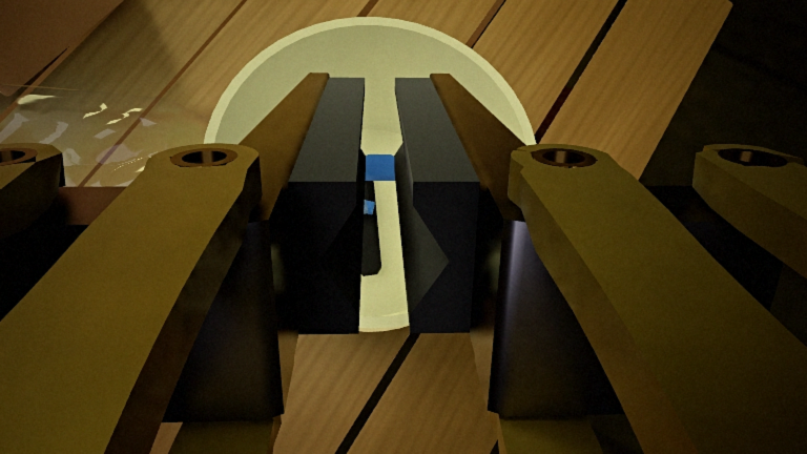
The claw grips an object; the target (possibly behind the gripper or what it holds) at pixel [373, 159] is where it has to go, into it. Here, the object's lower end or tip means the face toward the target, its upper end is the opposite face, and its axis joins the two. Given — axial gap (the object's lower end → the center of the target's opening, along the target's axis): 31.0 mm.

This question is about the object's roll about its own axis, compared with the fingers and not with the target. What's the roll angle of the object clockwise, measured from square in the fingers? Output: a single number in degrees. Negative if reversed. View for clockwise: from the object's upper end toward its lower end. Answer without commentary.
0
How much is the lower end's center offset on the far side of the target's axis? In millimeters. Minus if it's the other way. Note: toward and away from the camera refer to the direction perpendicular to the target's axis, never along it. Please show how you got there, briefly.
Lower end at [379, 169], target at [373, 159]
Gap along the axis ≈ 31.0 mm
Pushed straight in, it lands at [376, 214]
Its miss has a component of 54.7 px nearer to the camera
Scale that way ≈ 3.32 px/mm
Offset = 54.7 / 3.32 = 16.5 mm
Final answer: -16.5
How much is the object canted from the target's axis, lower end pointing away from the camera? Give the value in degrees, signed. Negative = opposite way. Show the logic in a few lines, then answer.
If it were straight, the object would be seen about 23° from end-on
It's seen about 17° from end-on
Its upper end leans 23 - 17 = 6° nearer to the camera, so its lower end points further from the camera
Final answer: 6
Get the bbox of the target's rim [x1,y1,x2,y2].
[212, 25, 528, 314]
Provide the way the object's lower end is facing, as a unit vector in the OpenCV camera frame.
[-0.05, 0.20, 0.98]
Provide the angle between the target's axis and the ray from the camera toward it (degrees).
24 degrees
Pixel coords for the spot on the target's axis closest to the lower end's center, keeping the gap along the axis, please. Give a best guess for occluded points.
[376, 104]
